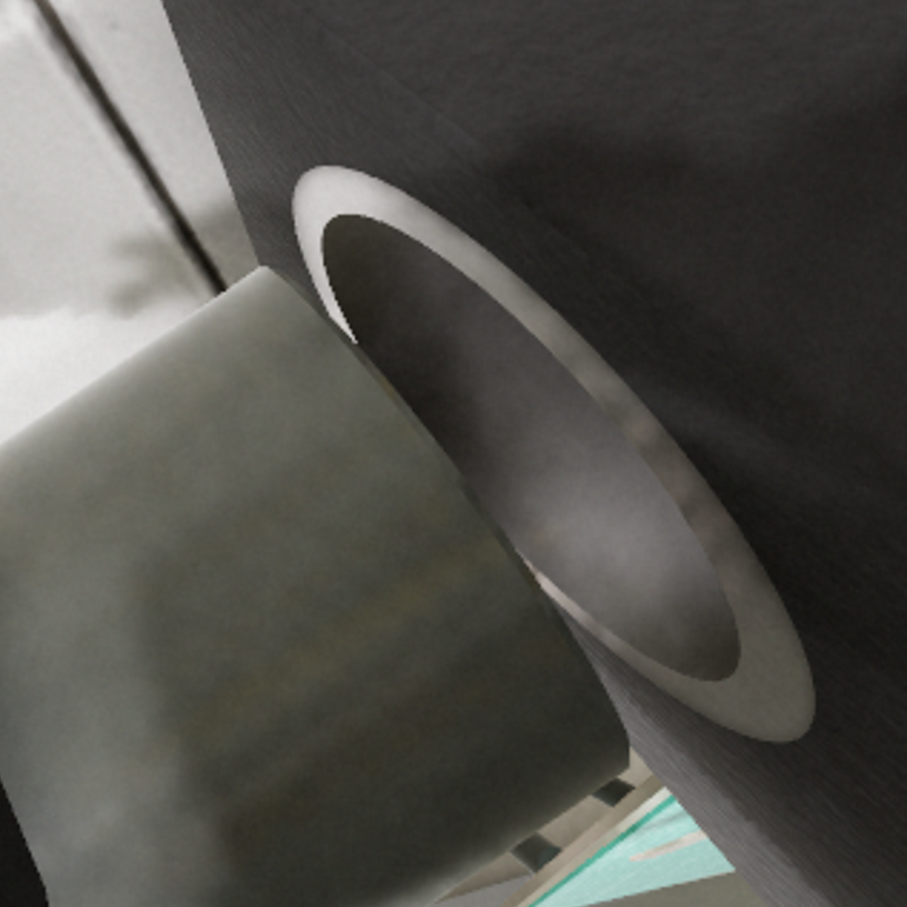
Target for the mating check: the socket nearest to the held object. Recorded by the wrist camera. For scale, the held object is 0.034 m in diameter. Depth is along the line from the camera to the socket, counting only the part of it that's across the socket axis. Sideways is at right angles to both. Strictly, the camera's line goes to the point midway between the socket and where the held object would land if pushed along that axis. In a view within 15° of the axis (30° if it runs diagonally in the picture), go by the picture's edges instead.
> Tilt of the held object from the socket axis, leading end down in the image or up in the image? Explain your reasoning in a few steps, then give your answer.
Leading end at (419, 487)
20 mm back along its center line: (155, 667)
If it were straight, that would be at (158, 682)
The difference has a component of 14.4 px up in the image
At about 17.37 px/mm, that's 14.4 / 17.37 = 0.8 mm
Its tail end leans asin(0.8 / 20) = 2° that way, so its leading end points down in the image
So: Down

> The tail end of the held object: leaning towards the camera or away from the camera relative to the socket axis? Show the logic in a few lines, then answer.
Leading end at (419, 487)
20 mm back along its center line: (155, 667)
If it were straight, that would be at (158, 682)
The difference has a component of 4.4 px away from the camera
At about 3.69 px/mm, that's 4.4 / 3.69 = 1.2 mm
Its tail end leans asin(1.2 / 20) = 3° that way, so its leading end points towards the camera
So: Away

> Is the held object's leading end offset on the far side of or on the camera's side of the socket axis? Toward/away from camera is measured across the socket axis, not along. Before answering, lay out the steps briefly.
Leading end at (419, 487), socket at (485, 434)
Gap along the axis ≈ 5.9 mm
Pushed straight in, it lands at (492, 432)
Its miss has a component of 7.1 px towards the camera
Scale that way ≈ 4.24 px/mm
Offset = 7.1 / 4.24 = 1.7 mm
So: Camera's side

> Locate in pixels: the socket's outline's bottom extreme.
(693, 678)

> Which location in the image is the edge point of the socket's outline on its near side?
(569, 370)

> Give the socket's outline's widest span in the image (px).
607 px

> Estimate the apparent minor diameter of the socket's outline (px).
158 px
